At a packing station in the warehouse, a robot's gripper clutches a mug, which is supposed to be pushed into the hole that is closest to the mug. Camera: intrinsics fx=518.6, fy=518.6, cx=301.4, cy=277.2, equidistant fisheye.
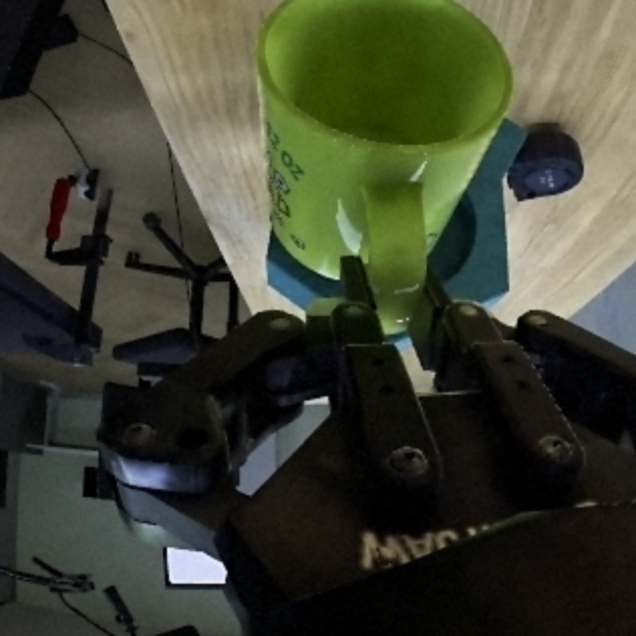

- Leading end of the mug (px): (356, 201)
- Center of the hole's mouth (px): (395, 212)
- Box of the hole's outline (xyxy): [310, 143, 476, 292]
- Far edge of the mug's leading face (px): (379, 136)
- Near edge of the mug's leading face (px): (329, 278)
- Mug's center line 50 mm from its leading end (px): (371, 135)
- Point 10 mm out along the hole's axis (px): (399, 202)
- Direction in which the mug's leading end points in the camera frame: [-0.02, 0.39, 0.92]
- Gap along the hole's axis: 19.9 mm
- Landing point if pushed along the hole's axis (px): (351, 221)
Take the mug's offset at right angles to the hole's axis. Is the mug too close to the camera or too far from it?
Too close
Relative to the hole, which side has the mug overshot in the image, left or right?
Left
